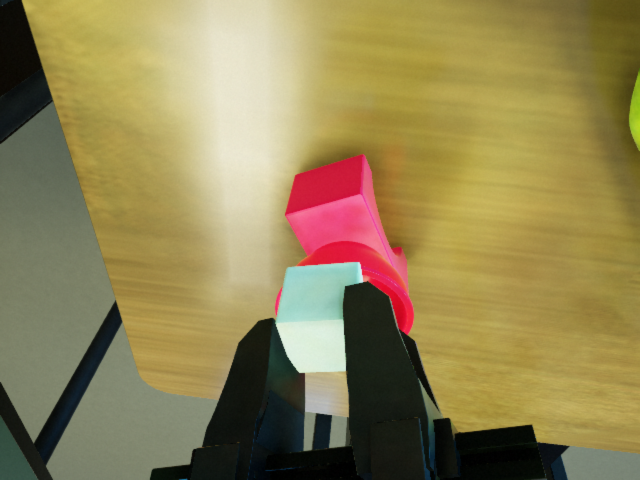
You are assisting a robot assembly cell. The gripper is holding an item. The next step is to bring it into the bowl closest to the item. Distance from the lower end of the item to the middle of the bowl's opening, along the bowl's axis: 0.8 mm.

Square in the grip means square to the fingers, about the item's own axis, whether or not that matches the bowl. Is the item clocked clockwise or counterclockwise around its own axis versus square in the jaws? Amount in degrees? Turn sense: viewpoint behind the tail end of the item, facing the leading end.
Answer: 12° clockwise

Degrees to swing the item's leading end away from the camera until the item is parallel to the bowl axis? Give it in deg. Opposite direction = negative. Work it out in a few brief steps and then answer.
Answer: Leading end at (329, 289)
20 mm back along its center line: (324, 339)
If it were straight, that would be at (323, 340)
The difference has a component of 0.5 px toward the camera
At about 2.15 px/mm, that's 0.5 / 2.15 = 0.2 mm
Its tail end leans asin(0.2 / 20) = 1° that way, so its leading end points away from the camera
So: -1

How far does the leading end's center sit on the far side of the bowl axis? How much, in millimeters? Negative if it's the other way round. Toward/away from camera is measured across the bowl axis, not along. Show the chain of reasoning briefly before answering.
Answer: Leading end at (329, 289), bowl at (343, 317)
Gap along the axis ≈ 0.8 mm
Pushed straight in, it lands at (329, 288)
Its miss has a component of 27.4 px toward the camera
Scale that way ≈ 2.04 px/mm
Offset = 27.4 / 2.04 = 13.4 mm
So: -13.4

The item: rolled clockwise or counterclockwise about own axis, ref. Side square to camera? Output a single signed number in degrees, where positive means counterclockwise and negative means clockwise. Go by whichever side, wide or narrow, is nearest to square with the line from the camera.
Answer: 14

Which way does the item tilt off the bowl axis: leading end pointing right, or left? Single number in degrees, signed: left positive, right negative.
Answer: 1

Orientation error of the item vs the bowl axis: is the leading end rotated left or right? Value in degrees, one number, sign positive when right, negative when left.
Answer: -1

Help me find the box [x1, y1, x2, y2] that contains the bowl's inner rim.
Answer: [281, 272, 406, 355]

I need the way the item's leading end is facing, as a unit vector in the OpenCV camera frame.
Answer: [0.09, -0.64, 0.76]

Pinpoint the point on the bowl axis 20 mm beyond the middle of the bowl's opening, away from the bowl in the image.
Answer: (339, 366)
